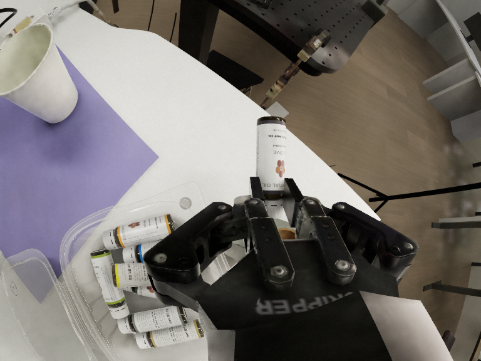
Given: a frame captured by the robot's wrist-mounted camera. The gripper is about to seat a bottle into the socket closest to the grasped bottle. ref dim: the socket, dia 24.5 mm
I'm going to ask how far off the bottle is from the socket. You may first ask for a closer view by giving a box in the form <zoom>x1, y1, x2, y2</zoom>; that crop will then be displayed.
<zoom>170, 90, 370, 290</zoom>
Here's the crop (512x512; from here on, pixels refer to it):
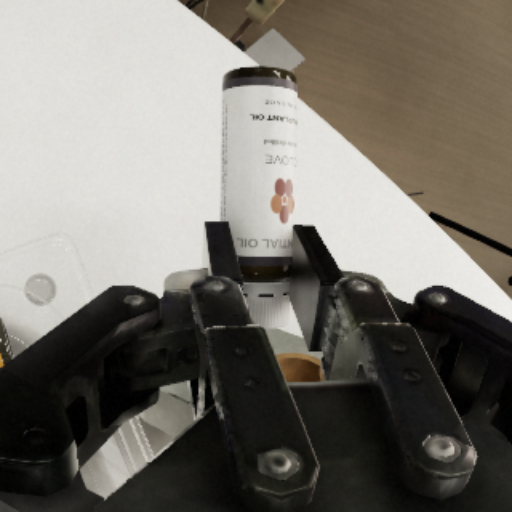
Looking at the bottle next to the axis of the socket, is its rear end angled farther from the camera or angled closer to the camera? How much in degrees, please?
farther, 25°
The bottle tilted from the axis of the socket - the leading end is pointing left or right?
right
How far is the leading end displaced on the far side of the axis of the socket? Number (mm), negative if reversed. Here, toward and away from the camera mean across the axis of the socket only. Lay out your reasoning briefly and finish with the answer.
Leading end at (254, 323), socket at (294, 380)
Gap along the axis ≈ 27.3 mm
Pushed straight in, it lands at (251, 387)
Its miss has a component of 11.0 px closer to the camera
Scale that way ≈ 1.93 px/mm
Offset = 11.0 / 1.93 = 5.7 mm
Answer: -5.7
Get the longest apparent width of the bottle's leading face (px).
68 px
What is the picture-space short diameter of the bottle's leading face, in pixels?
13 px
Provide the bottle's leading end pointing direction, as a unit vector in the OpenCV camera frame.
[-0.02, 1.00, 0.03]
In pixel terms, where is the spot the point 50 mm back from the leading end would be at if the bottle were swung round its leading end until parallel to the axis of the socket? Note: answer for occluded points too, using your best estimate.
(260, 172)
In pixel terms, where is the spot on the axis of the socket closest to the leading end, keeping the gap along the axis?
(301, 316)
